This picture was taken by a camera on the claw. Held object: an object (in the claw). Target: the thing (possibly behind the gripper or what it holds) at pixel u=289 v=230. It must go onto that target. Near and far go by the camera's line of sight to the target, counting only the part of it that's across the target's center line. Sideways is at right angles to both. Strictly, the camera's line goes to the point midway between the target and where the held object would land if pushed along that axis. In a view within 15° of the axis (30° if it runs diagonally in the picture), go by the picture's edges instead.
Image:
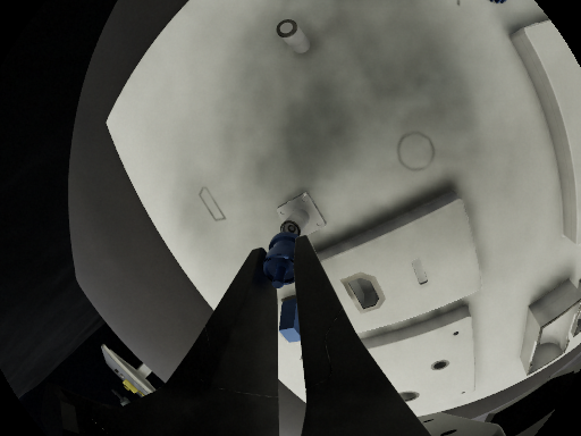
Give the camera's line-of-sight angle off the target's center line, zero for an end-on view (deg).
31 degrees
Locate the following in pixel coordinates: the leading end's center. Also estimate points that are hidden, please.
(288, 247)
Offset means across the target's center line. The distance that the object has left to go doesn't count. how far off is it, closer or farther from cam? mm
farther, 5.1 mm
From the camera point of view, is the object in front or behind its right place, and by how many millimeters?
Behind, 5.1 mm
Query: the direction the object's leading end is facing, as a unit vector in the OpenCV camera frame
[0.14, -0.41, 0.90]
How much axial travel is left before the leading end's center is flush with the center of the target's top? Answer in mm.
2.6 mm
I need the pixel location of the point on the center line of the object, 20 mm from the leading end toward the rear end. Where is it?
(278, 280)
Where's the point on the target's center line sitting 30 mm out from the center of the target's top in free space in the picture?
(256, 273)
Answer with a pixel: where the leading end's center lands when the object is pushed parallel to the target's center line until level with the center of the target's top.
(290, 244)
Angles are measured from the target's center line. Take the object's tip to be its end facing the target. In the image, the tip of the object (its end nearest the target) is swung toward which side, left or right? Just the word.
left
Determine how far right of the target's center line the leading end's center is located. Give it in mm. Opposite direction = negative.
+3.2
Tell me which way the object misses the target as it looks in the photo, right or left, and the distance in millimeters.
Right, 3.2 millimeters
